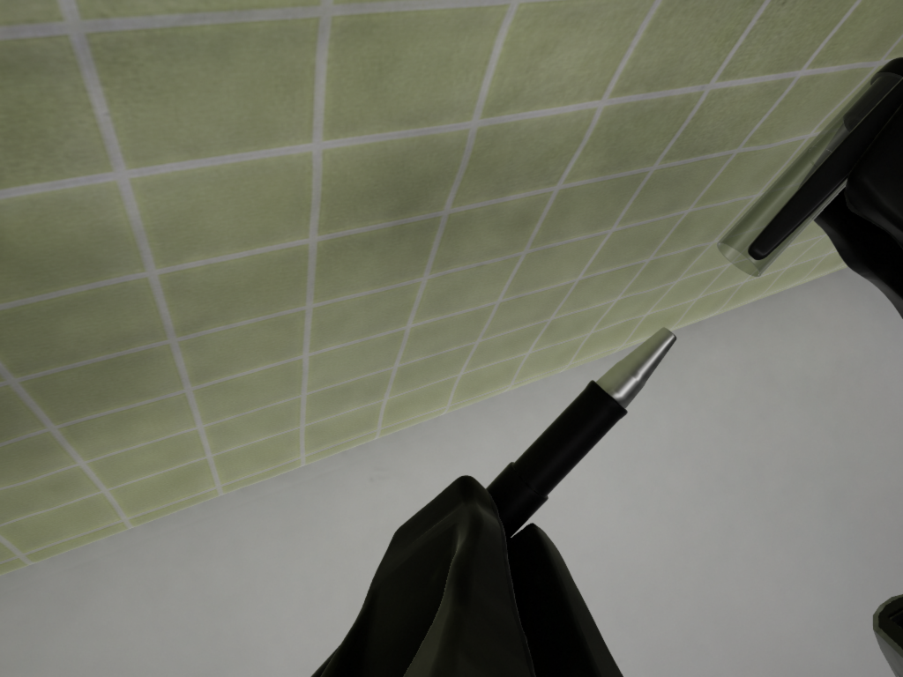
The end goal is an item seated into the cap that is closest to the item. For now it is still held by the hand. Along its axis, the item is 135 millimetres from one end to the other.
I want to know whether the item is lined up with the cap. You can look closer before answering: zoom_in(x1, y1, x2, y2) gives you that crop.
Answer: zoom_in(540, 190, 870, 520)
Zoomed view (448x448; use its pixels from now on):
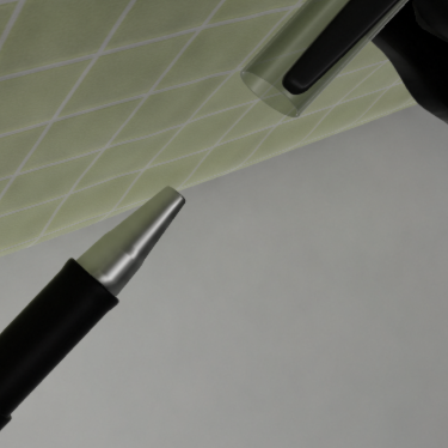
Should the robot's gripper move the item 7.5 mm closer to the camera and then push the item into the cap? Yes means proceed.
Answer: No. That move goes the wrong way. Move the item 7.5 mm farther from the camera. Then guide it straight in.
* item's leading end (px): (177, 192)
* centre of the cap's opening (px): (268, 94)
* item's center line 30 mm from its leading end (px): (20, 358)
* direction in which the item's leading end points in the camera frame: [0.67, -0.74, -0.11]
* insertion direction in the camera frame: [0.66, -0.74, -0.12]
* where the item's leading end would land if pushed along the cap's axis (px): (279, 83)
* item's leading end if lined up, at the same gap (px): (172, 197)
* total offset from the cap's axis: 7.5 mm
